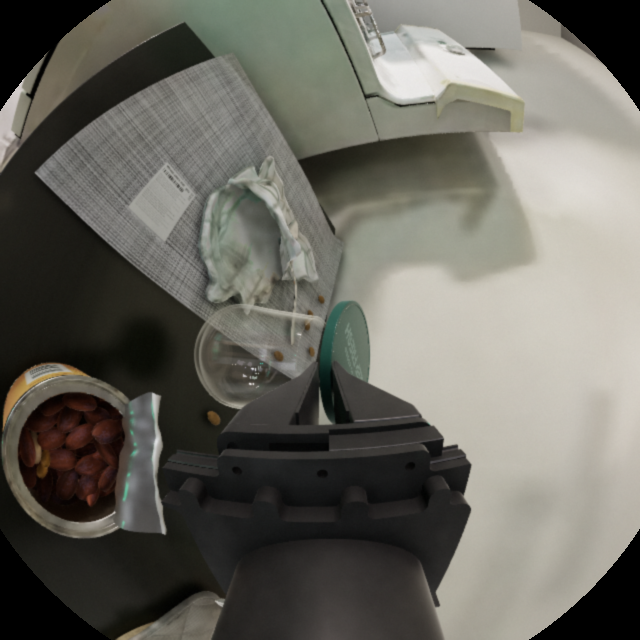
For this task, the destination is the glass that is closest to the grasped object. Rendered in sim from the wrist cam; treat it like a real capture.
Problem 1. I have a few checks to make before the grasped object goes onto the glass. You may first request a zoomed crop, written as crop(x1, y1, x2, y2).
crop(230, 270, 400, 440)
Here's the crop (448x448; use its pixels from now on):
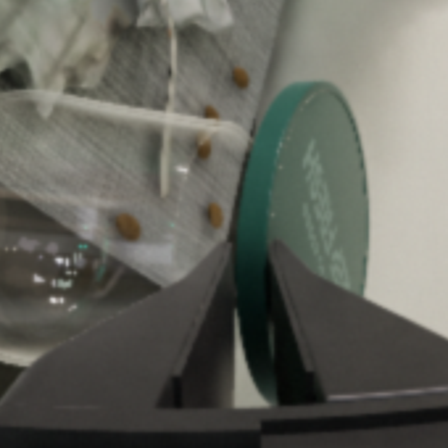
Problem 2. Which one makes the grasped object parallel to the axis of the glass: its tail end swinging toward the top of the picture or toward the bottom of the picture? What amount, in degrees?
1° up
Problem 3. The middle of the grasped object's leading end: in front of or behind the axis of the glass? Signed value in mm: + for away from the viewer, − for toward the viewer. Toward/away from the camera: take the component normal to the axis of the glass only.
-5.9
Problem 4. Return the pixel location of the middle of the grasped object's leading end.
(304, 246)
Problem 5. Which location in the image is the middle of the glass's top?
(231, 243)
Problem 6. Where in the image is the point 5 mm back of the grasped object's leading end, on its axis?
(322, 247)
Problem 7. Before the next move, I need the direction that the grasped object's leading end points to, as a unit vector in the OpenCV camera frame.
[-0.91, 0.01, 0.42]
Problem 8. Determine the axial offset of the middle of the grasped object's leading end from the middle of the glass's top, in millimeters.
24.0
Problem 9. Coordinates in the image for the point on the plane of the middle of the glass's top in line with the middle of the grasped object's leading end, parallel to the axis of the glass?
(222, 243)
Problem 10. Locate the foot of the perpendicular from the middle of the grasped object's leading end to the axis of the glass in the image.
(311, 246)
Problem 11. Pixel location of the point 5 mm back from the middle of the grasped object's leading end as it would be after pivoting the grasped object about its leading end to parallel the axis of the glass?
(322, 247)
